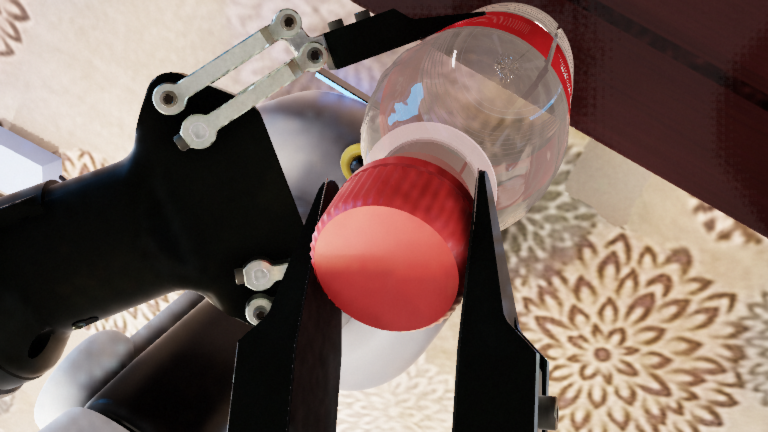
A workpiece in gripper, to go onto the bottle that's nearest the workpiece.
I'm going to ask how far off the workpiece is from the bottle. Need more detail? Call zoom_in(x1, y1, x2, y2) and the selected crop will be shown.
zoom_in(240, 70, 570, 400)
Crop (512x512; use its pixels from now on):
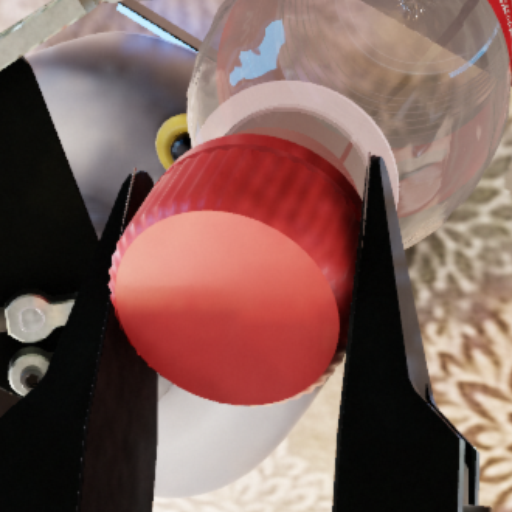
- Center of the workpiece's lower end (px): (259, 239)
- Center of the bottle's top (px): (289, 188)
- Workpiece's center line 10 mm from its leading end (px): (240, 279)
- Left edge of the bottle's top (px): (186, 178)
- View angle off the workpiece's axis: 33 degrees
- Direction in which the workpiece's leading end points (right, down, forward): [0.27, -0.48, 0.84]
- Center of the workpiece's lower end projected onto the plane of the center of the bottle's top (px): (294, 187)
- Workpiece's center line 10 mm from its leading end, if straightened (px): (239, 270)
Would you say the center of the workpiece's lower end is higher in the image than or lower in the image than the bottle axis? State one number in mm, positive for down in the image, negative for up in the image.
-0.2
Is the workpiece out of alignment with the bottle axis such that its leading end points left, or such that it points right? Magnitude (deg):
Left, 1 degree
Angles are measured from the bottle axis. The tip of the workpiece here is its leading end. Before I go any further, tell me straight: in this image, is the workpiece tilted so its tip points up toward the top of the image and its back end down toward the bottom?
Yes
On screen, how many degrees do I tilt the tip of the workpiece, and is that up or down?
7°, down
